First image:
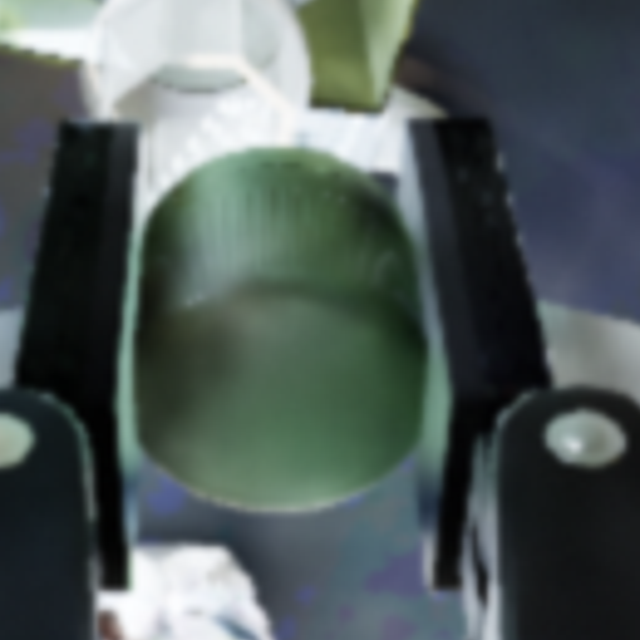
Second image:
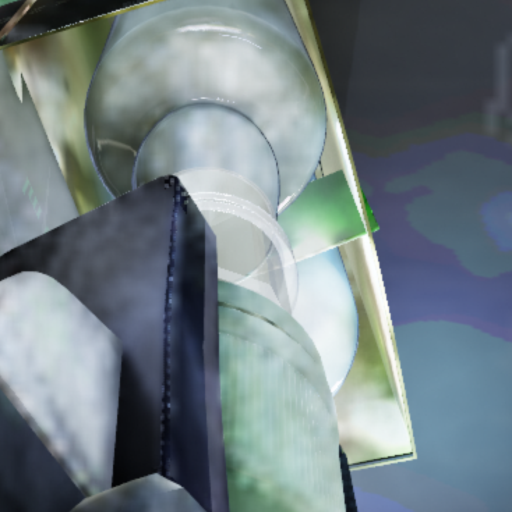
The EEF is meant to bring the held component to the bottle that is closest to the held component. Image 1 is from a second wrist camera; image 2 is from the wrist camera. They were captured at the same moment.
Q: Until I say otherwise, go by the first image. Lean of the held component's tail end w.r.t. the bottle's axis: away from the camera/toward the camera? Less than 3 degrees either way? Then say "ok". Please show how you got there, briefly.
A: Leading end at (275, 264)
20 mm back along its center line: (280, 405)
If it were straight, that would be at (282, 418)
The difference has a component of 12.5 px toward the camera
At about 8.99 px/mm, that's 12.5 / 8.99 = 1.4 mm
Its tail end leans asin(1.4 / 20) = 4° that way, so its leading end points away from the camera
Answer: Toward
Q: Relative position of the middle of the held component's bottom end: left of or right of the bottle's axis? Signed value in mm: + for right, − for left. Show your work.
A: Leading end at (275, 264), bottle at (193, 138)
Gap along the axis ≈ 17.0 mm
Pushed straight on, it lands at (271, 158)
Its miss has a component of 77.8 px right
Scale that way ≈ 10.14 px/mm
Offset = 77.8 / 10.14 = 7.7 mm
Answer: +7.7
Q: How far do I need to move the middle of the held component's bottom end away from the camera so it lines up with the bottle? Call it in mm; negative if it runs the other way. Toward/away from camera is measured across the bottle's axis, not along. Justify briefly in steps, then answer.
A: The first image: leading end at (275, 264), bottle at (193, 138)
The second image: leading end at (194, 382), bottle at (208, 337)
Let g be the gap along the axis, d the offset away from the first image's camera, and s the offset to the right in the first image
s ≈ 7.7 mm
In the first image it looks 11.1 mm out along the axis: 0.55 g + 0.83 d - 0.04 s = 11.1
In the second image it looks 4.2 mm out along the axis: 0.61 g - 0.37 d - 0.7 s = 4.2
Solving: g = 17.2 mm, d = 2.4 mm
Answer: -2.4
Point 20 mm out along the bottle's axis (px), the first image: (188, 264)
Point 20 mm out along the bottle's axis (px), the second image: (211, 469)
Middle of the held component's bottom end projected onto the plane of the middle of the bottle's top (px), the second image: (194, 281)
